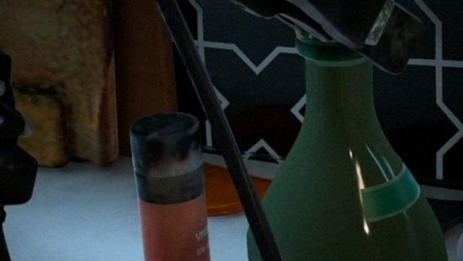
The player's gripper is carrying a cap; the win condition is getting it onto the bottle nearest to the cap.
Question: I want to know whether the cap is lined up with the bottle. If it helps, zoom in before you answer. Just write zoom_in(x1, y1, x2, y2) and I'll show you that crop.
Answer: zoom_in(290, 0, 420, 130)
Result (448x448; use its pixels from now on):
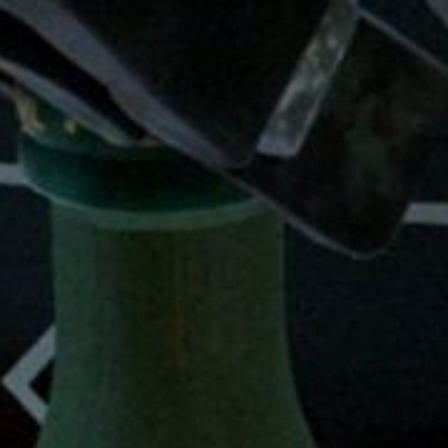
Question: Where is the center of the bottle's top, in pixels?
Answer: (166, 195)
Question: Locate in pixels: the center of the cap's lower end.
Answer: (164, 172)
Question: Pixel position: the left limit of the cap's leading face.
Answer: (19, 176)
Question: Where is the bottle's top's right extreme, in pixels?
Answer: (283, 191)
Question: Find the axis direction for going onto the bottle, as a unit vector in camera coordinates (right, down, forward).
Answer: [0.06, 0.93, 0.36]
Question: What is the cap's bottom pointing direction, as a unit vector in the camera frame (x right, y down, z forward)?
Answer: [0.06, 0.93, 0.37]
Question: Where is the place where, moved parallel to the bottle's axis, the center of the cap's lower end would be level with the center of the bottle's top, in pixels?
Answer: (165, 211)
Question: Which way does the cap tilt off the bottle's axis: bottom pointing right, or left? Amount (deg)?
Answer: left, 0.4 degrees
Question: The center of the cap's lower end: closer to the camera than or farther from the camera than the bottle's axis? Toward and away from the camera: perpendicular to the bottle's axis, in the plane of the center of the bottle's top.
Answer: closer
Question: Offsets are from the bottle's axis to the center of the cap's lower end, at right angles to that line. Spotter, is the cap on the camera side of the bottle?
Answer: Yes
